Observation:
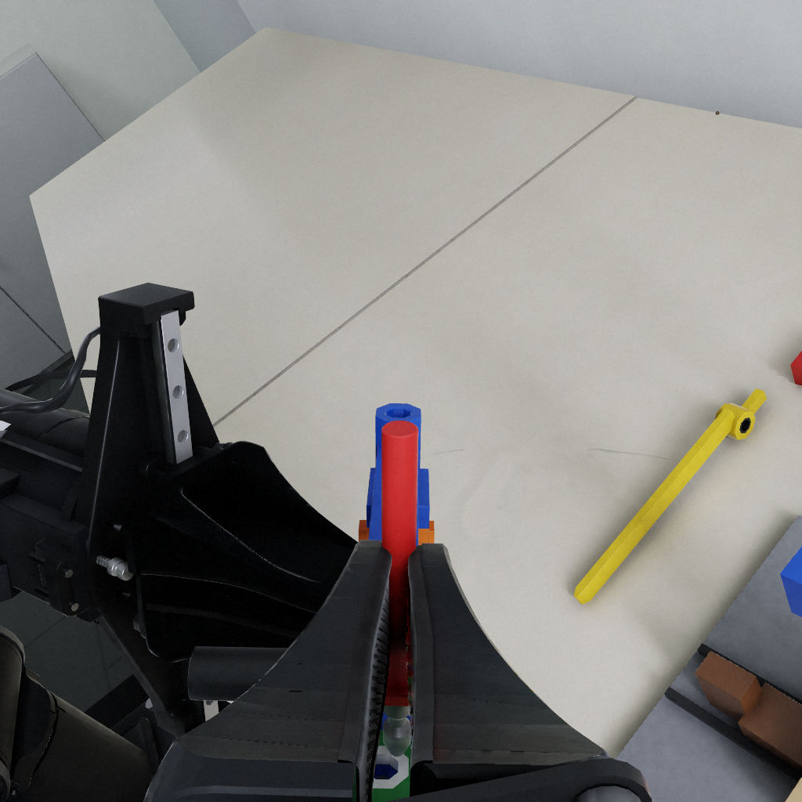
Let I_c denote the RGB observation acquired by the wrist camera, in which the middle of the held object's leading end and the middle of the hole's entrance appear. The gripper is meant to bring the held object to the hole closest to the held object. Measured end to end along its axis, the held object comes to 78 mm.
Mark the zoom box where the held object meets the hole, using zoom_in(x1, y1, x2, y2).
zoom_in(290, 612, 480, 802)
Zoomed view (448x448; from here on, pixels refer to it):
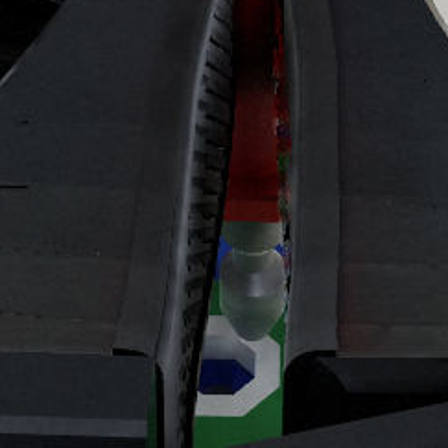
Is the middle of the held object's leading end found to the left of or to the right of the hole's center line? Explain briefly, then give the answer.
Leading end at (252, 329), hole at (218, 365)
Gap along the axis ≈ 2.7 mm
Pushed straight in, it lands at (251, 350)
Its miss has a component of 32.7 px right
Scale that way ≈ 10.97 px/mm
Offset = 32.7 / 10.97 = 3.0 mm
Answer: right
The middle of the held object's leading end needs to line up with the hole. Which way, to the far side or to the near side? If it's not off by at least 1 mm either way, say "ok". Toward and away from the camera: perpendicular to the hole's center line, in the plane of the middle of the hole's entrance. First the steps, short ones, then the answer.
Leading end at (252, 329), hole at (218, 365)
Gap along the axis ≈ 2.7 mm
Pushed straight in, it lands at (251, 350)
Its miss has a component of 15.0 px to the far side
Scale that way ≈ 9.03 px/mm
Offset = 15.0 / 9.03 = 1.7 mm
Answer: near side
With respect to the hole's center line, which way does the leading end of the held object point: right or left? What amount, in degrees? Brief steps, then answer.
Leading end at (252, 329)
30 mm back along its center line: (254, 73)
If it were straight, that would be at (257, 71)
The difference has a component of 2.6 px left
At about 11.86 px/mm, that's 2.6 / 11.86 = 0.2 mm
Its rear end leans asin(0.2 / 30) = 0° that way
Answer: 0°
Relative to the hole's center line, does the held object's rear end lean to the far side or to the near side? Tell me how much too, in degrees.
0°
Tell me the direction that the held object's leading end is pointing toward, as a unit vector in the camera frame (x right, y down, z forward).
[-0.01, 0.90, 0.43]
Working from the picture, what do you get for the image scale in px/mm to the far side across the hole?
9.1
